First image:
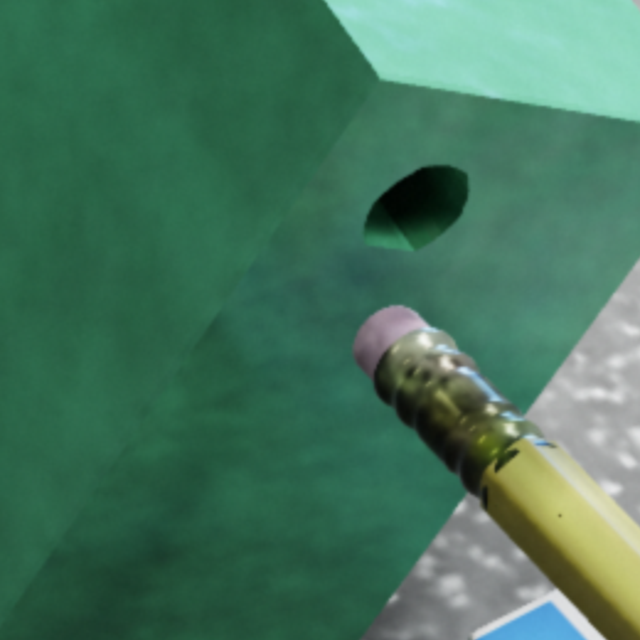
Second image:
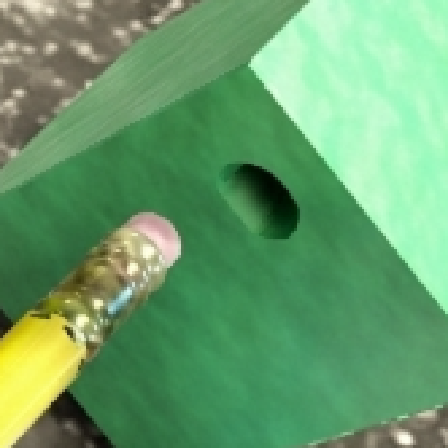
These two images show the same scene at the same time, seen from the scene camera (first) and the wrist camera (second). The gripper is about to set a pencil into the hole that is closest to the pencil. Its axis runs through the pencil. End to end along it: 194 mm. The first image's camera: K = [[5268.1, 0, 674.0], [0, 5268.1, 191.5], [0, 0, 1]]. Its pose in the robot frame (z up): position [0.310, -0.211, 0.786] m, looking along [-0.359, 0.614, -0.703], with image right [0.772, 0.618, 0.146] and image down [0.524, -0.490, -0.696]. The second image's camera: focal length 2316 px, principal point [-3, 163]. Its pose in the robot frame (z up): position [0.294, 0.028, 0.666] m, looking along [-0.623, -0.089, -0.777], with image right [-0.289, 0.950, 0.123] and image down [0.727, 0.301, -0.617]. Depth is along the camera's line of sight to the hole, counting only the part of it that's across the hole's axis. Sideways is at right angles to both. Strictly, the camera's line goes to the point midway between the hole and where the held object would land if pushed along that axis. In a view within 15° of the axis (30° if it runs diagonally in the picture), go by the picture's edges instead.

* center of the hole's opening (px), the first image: [416, 211]
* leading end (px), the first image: [382, 334]
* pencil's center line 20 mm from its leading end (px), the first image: [518, 477]
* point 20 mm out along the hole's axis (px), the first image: [538, 382]
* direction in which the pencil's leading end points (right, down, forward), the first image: [-0.56, -0.53, 0.64]
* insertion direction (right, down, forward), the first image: [-0.50, -0.66, 0.55]
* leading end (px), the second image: [157, 235]
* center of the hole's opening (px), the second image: [257, 201]
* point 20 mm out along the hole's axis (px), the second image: [143, 322]
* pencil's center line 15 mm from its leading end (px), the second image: [80, 314]
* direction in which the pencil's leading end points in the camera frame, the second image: [0.54, -0.49, 0.68]
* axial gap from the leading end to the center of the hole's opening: 7.2 mm
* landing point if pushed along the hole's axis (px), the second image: [196, 194]
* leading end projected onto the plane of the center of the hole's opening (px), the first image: [339, 273]
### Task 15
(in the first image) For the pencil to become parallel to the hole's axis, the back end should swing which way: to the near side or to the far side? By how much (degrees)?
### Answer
6.8° to the far side
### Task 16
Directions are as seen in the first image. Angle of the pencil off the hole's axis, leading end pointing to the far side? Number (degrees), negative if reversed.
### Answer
6.8
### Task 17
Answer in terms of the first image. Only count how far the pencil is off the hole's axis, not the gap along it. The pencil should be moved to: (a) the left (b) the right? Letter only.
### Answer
b
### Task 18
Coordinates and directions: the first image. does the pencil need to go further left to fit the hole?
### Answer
no
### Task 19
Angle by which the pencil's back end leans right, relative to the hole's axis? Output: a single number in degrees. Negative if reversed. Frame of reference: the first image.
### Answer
6.9
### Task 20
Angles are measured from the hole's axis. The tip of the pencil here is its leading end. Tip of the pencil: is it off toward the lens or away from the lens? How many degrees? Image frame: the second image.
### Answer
Away from the lens, 9.7°
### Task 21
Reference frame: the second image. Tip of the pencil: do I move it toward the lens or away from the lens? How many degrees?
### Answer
Toward the lens, 9.7°
